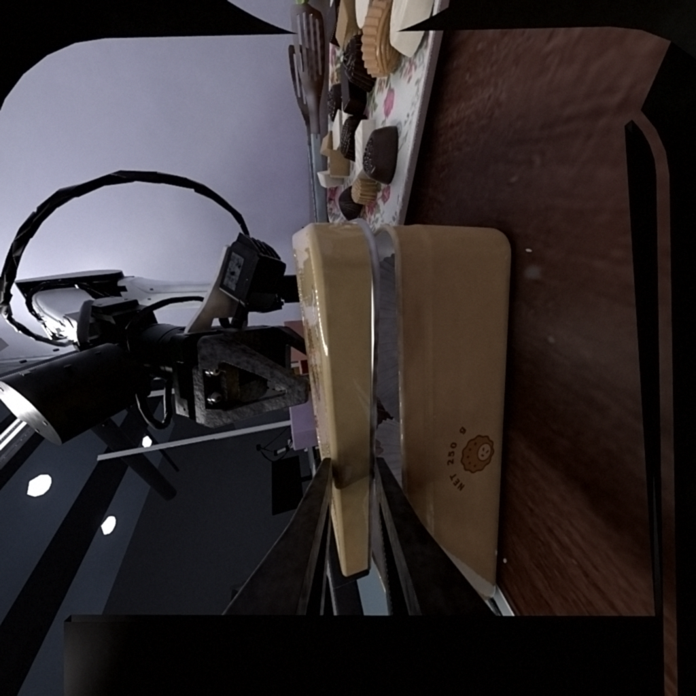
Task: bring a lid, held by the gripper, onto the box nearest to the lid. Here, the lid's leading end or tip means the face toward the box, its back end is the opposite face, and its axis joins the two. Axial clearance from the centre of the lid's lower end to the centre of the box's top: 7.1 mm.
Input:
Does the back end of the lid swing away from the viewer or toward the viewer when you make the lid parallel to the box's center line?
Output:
Toward
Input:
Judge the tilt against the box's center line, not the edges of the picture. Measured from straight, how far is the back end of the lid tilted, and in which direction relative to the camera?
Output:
3°, away from the camera
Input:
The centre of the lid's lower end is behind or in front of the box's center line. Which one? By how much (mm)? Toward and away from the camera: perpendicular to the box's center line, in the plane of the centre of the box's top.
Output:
Unclear from this view: probably between 2 mm in front and 9 mm behind. A closer look or another angle would help.
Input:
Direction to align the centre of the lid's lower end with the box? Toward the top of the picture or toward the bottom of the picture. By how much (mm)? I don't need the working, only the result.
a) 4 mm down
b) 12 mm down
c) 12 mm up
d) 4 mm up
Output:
b
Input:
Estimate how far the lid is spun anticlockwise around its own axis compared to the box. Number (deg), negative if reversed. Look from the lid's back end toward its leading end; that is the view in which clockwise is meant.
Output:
-17
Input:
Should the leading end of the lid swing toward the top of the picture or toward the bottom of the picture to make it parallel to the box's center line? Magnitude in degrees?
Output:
Down, 1°
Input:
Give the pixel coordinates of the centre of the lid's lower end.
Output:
[341, 394]
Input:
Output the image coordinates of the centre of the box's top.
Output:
[357, 412]
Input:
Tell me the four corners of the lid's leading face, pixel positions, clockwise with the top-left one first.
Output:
[315, 231], [384, 211], [371, 580], [332, 433]
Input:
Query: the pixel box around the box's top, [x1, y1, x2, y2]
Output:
[328, 207, 409, 659]
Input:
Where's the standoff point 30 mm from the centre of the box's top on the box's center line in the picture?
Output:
[309, 421]
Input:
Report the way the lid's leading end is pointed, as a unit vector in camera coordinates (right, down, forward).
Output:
[0.97, -0.14, 0.22]
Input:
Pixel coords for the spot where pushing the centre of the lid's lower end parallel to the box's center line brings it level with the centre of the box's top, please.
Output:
[351, 392]
